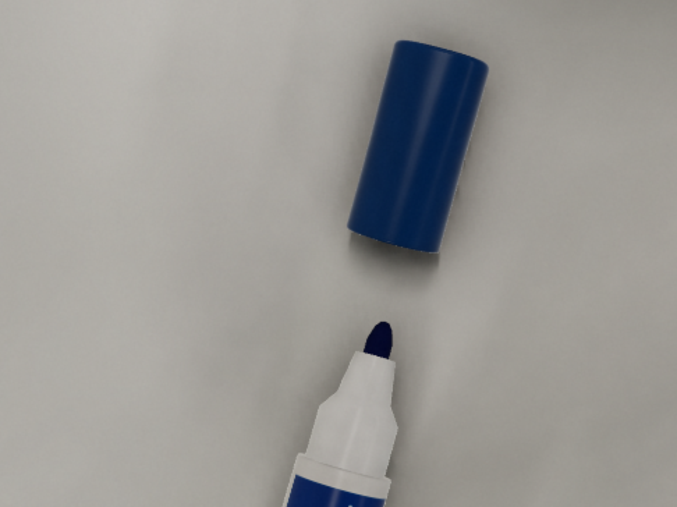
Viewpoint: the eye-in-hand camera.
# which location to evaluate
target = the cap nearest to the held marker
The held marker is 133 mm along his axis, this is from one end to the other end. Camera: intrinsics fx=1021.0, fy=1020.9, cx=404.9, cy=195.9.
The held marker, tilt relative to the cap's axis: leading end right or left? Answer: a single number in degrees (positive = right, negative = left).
+1
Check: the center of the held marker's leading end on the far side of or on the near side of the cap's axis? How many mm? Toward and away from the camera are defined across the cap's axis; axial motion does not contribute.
Can't tell exactly from this view: probably between 10.0 mm to the near side and 1.0 mm to the far side. I'd look again from closer, or from another side.
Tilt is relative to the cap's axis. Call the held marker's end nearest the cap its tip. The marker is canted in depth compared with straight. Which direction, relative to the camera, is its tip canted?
Away from the camera
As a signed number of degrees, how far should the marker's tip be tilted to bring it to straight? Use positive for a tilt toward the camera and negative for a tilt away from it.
+14°
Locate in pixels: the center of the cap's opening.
(392, 240)
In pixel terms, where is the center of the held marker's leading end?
(385, 321)
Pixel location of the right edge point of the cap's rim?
(432, 251)
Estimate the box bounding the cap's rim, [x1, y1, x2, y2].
[352, 229, 432, 251]
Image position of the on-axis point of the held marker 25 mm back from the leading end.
(342, 472)
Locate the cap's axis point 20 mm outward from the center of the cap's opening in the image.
(361, 354)
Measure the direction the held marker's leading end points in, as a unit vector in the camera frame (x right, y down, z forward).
[0.27, -0.94, 0.20]
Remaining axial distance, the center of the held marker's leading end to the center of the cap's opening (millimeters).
12.9 mm
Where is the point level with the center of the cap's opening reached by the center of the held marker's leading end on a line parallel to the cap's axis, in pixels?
(406, 246)
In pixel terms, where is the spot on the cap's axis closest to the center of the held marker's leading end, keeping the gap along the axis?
(372, 313)
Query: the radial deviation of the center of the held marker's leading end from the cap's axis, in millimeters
4.4 mm
